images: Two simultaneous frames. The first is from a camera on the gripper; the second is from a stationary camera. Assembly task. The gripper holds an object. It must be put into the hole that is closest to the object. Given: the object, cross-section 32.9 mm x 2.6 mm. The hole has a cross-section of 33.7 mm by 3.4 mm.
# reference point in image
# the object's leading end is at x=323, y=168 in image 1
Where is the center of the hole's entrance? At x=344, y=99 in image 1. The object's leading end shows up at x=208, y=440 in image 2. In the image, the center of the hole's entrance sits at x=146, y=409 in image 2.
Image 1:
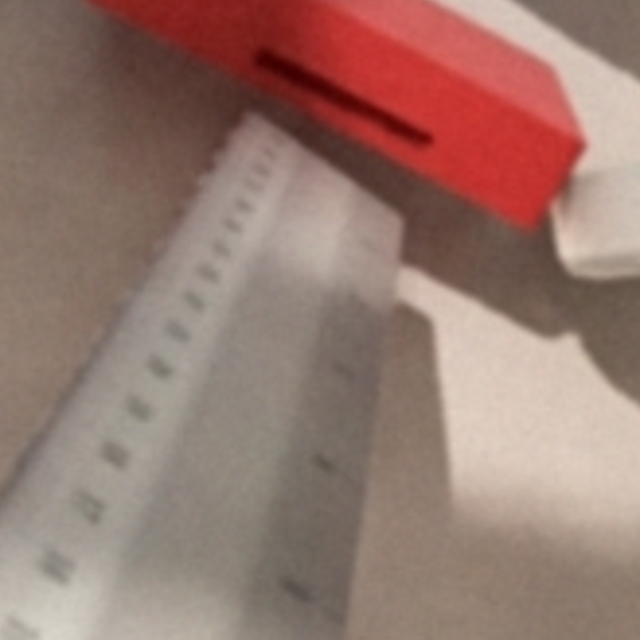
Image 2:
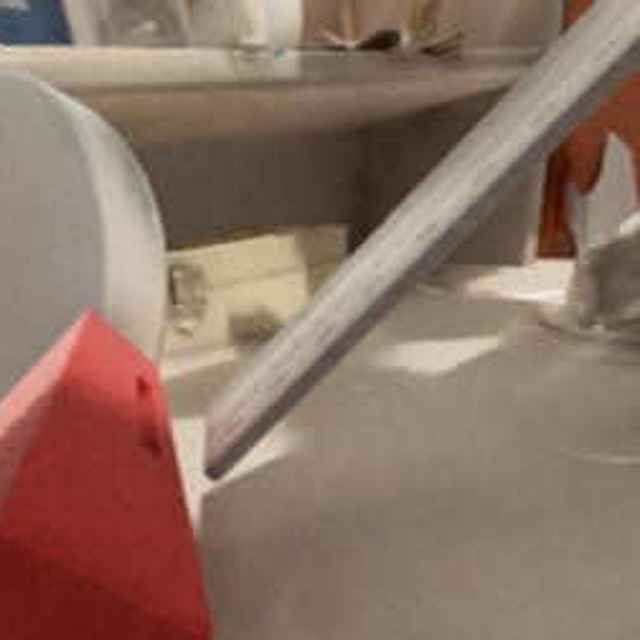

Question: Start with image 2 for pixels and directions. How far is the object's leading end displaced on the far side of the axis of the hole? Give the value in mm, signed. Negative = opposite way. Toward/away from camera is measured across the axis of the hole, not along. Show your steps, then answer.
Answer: Image 2: leading end at x=208, y=440, hole at x=146, y=409
Image 1: leading end at x=323, y=168, hole at x=344, y=99
Let g be the gap along the axis, d the offset away from image 2's camera, and s the offset to the right in image 2
s ≈ 10.7 mm
In image 2 it looks 3.3 mm out along the axis: 0.97 g + 0.23 d - 0.02 s = 3.3
In image 1 it looks -2.6 mm across the axis (right is positive): 0.75 d - 0.67 s = -2.6
Solving: g = 2.2 mm, d = 6.1 mm
=> 6.1
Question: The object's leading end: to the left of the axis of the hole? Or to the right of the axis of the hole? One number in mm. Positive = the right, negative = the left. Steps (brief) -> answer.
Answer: Leading end at x=208, y=440, hole at x=146, y=409
Gap along the axis ≈ 2.1 mm
Pushed straight in, it lands at x=200, y=449
Its miss has a component of 65.7 px to the right
Scale that way ≈ 6.14 px/mm
Offset = 65.7 / 6.14 = 10.7 mm
=> 10.7
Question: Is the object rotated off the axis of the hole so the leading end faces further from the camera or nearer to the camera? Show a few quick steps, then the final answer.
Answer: If it were straight, the object would be seen about 79° from end-on
It's seen about 74° from end-on
Its rear end leans 79 - 74 = 5° nearer to the camera, so its leading end points further from the camera
=> further
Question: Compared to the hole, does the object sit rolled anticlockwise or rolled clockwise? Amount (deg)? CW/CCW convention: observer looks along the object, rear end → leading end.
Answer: 7° clockwise
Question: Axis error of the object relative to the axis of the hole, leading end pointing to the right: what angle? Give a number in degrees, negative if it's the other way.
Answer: 1
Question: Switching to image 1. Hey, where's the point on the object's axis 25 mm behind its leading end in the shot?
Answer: x=309, y=208
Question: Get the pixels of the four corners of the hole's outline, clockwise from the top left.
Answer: x=260, y=45, x=435, y=137, x=425, y=153, x=251, y=62
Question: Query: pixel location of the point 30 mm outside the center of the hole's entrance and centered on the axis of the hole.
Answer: x=339, y=155
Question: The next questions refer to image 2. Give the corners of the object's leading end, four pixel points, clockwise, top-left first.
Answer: x=204, y=407, x=214, y=415, x=214, y=487, x=201, y=476
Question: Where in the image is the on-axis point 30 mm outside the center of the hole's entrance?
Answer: x=280, y=273
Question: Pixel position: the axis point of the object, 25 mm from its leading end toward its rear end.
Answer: x=308, y=339
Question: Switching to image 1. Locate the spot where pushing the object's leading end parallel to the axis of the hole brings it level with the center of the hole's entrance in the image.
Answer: x=323, y=164
